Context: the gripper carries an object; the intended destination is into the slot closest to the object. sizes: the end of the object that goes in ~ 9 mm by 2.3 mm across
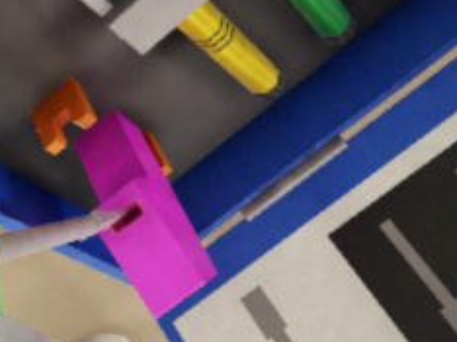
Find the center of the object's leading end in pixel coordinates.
(115, 218)
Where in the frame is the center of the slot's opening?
(125, 217)
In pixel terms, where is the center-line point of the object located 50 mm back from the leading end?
(54, 234)
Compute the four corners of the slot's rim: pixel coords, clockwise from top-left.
(107, 221), (134, 200), (143, 212), (116, 233)
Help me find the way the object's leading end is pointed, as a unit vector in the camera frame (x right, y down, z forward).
[0.36, 0.14, 0.92]
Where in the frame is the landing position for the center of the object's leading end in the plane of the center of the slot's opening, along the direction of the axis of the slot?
(117, 218)
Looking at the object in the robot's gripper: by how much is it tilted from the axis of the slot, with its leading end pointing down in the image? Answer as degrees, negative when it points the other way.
0.3
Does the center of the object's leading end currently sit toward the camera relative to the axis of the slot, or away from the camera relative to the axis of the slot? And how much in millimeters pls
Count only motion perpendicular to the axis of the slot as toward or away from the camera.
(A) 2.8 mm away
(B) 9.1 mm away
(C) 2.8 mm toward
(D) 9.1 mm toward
A
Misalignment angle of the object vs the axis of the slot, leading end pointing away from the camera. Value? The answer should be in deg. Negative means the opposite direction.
0.9
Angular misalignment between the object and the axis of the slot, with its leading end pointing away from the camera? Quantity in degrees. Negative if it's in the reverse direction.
0.9
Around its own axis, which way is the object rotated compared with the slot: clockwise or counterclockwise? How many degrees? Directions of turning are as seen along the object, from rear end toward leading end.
counterclockwise, 0.2°
